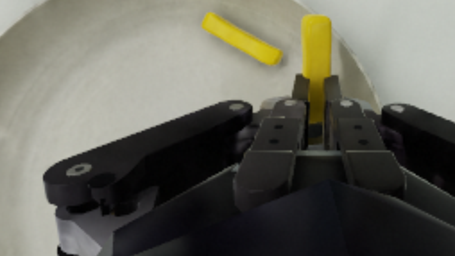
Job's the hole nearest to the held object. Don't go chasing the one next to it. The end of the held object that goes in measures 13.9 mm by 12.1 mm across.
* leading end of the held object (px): (313, 120)
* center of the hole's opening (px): (308, 131)
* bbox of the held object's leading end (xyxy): [301, 114, 325, 125]
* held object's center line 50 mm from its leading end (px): (316, 23)
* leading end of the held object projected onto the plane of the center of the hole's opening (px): (314, 122)
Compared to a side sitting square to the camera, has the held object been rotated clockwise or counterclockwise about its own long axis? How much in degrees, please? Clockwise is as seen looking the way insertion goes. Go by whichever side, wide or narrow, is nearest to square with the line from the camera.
Can't tell exactly from this view: probably between 5° counterclockwise and 35° counterclockwise. I'd look again from closer, or from another side.
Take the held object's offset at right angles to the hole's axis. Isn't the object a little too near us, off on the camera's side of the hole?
No
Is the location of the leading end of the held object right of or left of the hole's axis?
right
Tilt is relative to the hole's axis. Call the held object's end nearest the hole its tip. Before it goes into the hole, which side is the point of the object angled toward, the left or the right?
It's angled toward the left.
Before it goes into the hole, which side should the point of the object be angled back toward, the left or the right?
It should be angled back toward the right.
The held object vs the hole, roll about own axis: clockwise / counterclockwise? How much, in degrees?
Hard to tell from this view: probably between 4° counterclockwise and 34° counterclockwise. I'd look again from closer, or from another side.
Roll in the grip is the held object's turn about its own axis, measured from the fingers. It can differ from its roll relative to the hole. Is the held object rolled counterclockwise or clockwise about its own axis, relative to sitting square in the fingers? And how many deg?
Can't tell exactly from this view: somewhere between 6° counterclockwise and 36° counterclockwise. I'd look again from closer, or from another side.
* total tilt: 6°
